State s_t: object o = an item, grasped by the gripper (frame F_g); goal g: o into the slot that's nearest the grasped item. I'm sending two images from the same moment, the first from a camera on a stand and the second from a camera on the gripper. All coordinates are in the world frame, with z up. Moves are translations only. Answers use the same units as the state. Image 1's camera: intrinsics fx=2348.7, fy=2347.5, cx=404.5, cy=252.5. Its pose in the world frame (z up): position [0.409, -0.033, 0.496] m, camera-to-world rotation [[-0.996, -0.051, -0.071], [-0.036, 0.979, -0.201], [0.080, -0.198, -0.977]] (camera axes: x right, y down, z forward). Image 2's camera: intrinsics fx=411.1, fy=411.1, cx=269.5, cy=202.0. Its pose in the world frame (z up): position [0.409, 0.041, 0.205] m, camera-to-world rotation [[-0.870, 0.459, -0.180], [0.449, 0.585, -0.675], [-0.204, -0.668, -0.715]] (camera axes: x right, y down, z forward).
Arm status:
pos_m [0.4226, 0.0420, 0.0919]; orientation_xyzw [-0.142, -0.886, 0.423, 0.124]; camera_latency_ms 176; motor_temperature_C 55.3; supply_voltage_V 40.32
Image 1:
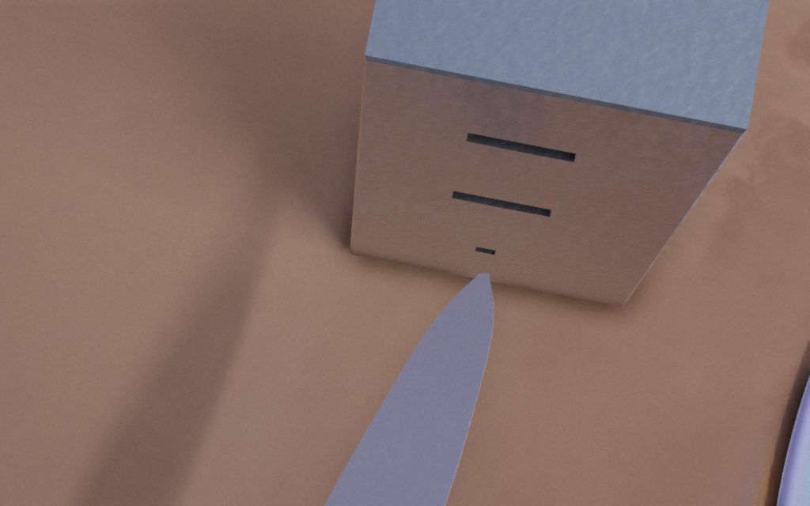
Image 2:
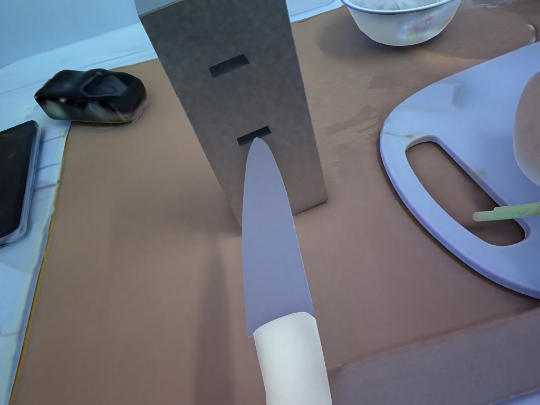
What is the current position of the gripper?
[0.4226, 0.0420, 0.0919]
